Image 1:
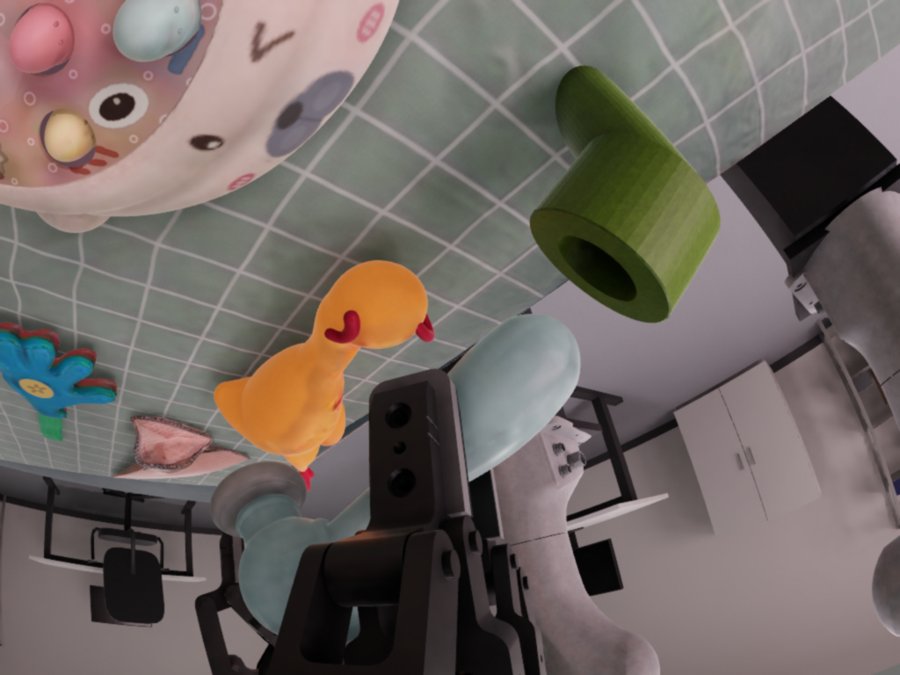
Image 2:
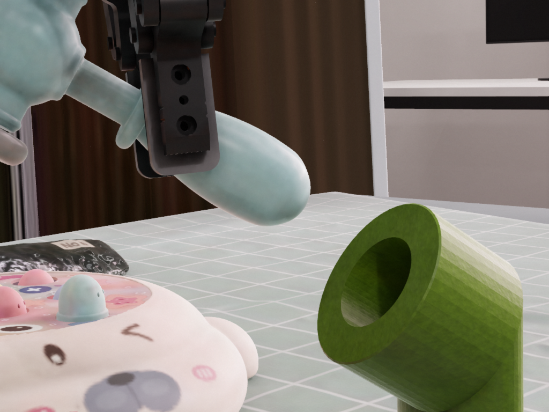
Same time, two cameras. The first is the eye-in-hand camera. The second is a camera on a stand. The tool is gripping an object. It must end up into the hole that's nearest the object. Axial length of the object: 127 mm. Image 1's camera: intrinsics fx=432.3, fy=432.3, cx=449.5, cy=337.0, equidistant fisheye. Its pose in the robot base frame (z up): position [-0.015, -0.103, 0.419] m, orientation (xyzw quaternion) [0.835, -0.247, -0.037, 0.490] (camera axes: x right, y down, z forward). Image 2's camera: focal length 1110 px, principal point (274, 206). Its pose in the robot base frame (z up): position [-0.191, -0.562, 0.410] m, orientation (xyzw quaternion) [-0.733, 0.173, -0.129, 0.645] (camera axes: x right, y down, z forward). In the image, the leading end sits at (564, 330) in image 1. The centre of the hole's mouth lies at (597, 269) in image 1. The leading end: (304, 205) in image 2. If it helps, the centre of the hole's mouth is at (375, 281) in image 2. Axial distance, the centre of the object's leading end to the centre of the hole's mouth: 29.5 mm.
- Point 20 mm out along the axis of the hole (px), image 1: (565, 312)
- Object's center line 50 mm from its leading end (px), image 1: (444, 448)
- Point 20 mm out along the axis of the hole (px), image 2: (331, 254)
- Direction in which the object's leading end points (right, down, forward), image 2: [0.86, 0.47, 0.21]
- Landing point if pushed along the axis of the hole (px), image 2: (367, 245)
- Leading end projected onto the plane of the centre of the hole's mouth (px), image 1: (617, 257)
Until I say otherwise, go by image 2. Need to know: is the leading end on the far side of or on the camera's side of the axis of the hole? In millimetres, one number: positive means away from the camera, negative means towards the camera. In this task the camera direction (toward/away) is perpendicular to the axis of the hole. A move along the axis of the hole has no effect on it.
18
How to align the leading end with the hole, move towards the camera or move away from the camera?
Towards
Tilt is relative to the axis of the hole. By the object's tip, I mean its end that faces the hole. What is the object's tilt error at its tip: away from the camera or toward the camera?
The tip is off by 12° toward the camera.
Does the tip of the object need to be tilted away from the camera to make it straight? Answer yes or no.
yes
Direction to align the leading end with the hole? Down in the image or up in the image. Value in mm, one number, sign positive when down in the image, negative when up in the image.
9
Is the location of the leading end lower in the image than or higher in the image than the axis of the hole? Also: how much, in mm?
Higher, 9 mm
